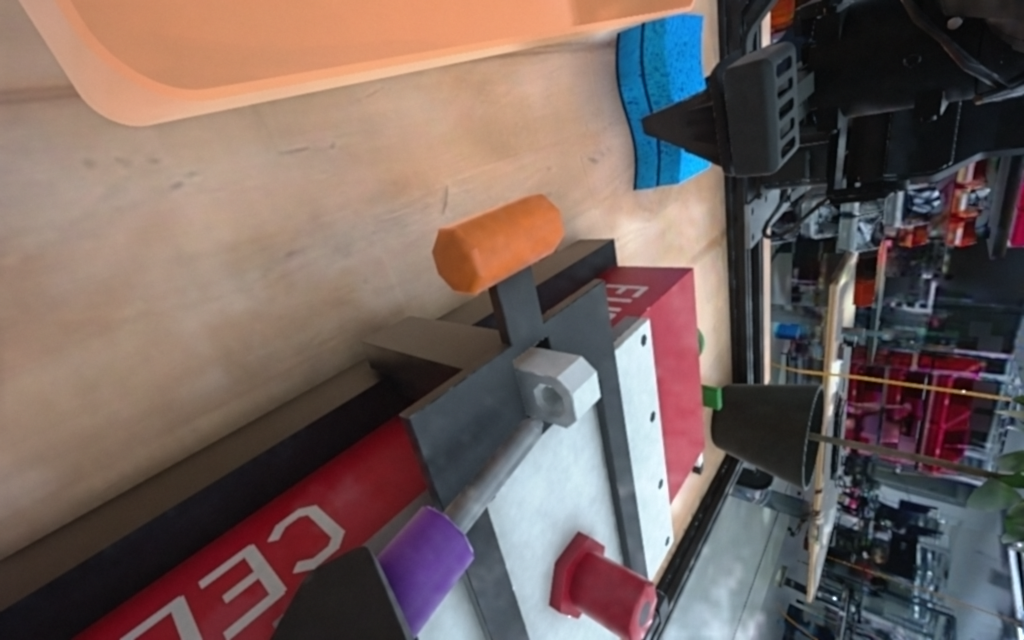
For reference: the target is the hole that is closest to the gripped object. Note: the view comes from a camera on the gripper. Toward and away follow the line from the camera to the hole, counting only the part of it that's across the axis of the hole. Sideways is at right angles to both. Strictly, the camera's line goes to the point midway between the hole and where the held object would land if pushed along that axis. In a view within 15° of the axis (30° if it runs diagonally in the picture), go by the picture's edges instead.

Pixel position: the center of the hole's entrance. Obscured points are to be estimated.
[549, 400]
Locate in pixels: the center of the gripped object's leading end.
[538, 420]
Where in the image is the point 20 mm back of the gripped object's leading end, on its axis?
[490, 478]
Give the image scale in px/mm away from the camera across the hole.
2.3
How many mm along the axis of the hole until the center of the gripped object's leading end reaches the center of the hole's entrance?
7.1 mm
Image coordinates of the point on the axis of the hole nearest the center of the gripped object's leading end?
[533, 415]
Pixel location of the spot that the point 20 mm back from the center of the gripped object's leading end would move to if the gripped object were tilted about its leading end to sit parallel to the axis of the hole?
[483, 470]
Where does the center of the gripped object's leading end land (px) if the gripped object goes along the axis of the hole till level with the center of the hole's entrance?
[555, 404]
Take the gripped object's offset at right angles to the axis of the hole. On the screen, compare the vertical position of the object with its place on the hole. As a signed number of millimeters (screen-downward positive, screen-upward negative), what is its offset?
+1.7 mm
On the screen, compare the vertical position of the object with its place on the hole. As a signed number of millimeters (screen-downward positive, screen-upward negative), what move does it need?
-1.7 mm
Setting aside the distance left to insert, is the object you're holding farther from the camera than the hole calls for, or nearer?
Nearer
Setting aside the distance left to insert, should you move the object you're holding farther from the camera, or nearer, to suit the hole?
Farther
